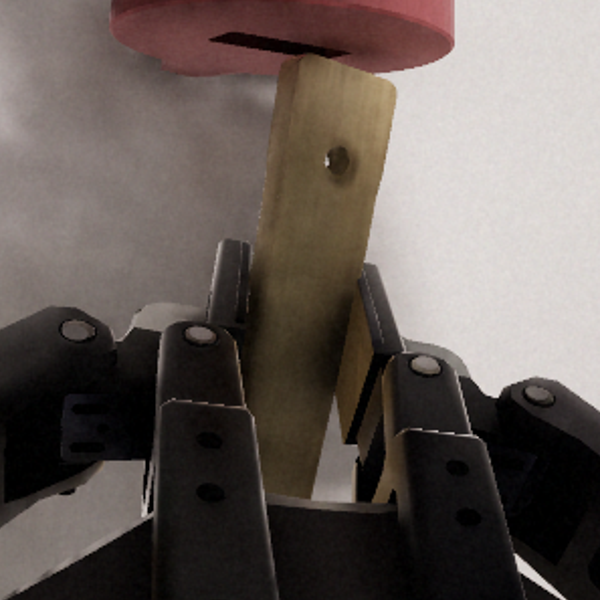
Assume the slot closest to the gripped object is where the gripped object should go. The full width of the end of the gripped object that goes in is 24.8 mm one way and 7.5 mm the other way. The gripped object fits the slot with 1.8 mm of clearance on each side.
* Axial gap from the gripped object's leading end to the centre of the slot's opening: 0.003 m
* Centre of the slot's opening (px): (281, 46)
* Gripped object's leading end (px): (342, 67)
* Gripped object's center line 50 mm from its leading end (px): (303, 314)
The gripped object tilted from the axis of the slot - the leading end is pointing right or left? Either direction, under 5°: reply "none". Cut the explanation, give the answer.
Right
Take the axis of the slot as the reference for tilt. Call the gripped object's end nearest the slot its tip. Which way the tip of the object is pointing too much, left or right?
It points too much to the right.
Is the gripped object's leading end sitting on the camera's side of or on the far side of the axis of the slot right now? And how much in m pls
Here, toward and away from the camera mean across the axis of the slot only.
Far side, 0.002 m
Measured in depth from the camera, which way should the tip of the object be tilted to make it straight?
Toward the camera
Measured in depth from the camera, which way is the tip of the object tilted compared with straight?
Away from the camera
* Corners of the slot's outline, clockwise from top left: (205, 40), (231, 30), (354, 52), (323, 60)
